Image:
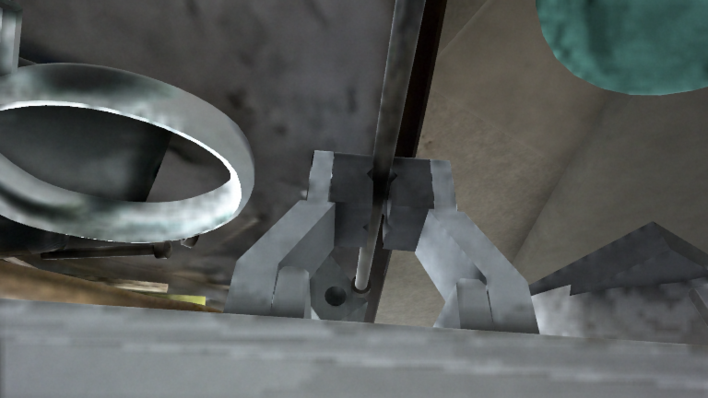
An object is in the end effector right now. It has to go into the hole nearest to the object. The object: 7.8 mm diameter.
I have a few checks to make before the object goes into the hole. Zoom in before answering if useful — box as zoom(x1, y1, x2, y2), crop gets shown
zoom(300, 240, 410, 350)
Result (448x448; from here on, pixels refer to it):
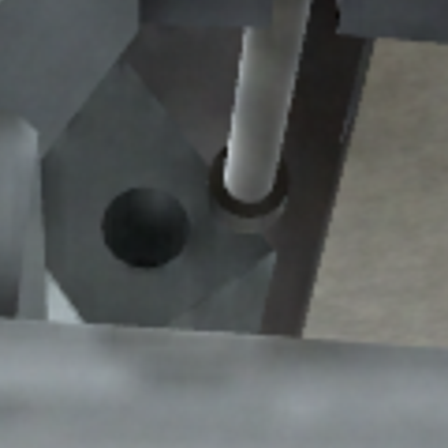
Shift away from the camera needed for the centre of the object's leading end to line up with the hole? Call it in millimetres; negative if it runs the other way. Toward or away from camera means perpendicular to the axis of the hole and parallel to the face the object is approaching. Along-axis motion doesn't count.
-3
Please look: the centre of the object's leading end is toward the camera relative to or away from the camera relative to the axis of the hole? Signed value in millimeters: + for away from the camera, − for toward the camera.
3
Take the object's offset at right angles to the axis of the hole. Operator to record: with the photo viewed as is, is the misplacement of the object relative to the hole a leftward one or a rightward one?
Rightward
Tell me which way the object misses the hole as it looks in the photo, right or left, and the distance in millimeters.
Right, 9 millimeters
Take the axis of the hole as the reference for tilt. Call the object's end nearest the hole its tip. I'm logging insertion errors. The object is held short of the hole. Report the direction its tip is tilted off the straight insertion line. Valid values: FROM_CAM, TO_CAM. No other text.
FROM_CAM
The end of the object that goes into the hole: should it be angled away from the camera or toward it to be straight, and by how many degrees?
Toward the camera, 7°
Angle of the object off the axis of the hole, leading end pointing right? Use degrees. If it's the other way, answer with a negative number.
1
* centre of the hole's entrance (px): (145, 226)
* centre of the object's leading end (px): (246, 194)
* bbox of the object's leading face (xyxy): [206, 156, 286, 233]
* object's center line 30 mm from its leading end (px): (269, 63)
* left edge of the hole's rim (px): (101, 220)
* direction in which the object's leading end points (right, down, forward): [-0.05, 0.54, 0.84]
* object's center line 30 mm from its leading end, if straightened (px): (276, 25)
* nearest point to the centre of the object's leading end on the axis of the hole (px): (147, 210)
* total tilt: 7 degrees
